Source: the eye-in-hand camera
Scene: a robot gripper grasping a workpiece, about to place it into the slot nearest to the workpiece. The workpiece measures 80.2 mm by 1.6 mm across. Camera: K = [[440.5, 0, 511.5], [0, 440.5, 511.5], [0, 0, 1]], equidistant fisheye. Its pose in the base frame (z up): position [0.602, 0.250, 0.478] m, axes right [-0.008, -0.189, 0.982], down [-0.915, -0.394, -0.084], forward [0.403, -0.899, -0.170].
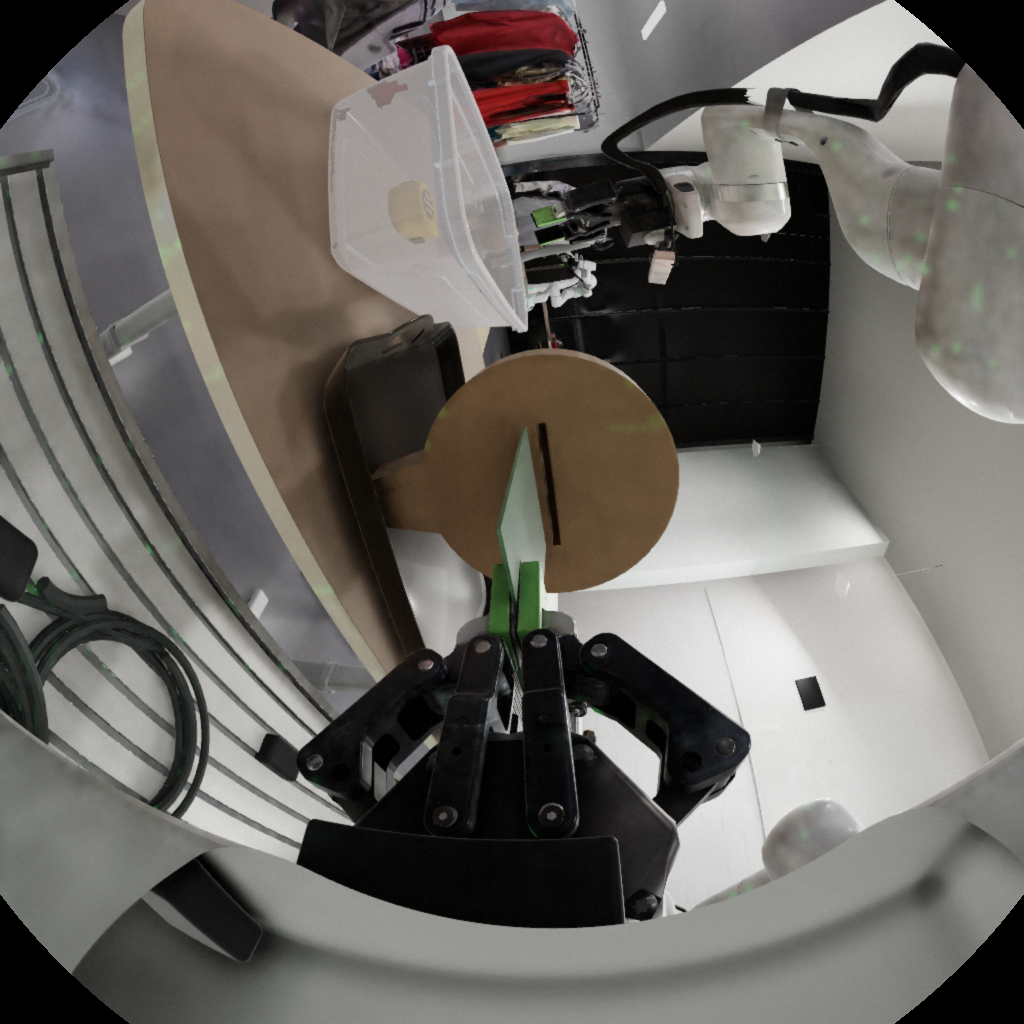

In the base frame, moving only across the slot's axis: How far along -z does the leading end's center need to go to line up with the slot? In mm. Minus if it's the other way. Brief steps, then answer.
Move right ≈ 8.3 mm, along [-0.15, -0.18, 0.97]
Move to the far side ≈ 2.8 mm, along [-0.62, -0.75, -0.24]
z: 8.3 × 0.97 + 2.8 × -0.24 = 7.4 mm
Final answer: -7.4
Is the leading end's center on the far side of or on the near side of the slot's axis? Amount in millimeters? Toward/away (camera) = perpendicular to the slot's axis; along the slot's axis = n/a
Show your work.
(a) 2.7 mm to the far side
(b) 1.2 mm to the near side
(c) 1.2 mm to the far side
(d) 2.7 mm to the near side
Leading end at (535, 489), slot at (549, 487)
Gap along the axis ≈ 11.0 mm
Pushed straight in, it lands at (536, 482)
Its miss has a component of 4.0 px to the near side
Scale that way ≈ 1.47 px/mm
Offset = 4.0 / 1.47 = 2.7 mm
Final answer: d
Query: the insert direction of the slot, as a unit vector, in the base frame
[0.77, -0.64, 0.00]
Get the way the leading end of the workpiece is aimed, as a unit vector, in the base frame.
[0.77, -0.64, -0.02]
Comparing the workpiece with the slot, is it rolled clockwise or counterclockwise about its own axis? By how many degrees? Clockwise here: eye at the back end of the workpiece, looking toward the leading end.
Counterclockwise, 1°
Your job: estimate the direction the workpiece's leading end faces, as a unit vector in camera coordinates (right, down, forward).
[0.10, -0.45, 0.89]
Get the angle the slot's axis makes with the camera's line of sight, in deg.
24°
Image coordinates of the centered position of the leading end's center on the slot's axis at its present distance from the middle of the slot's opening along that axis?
(548, 495)
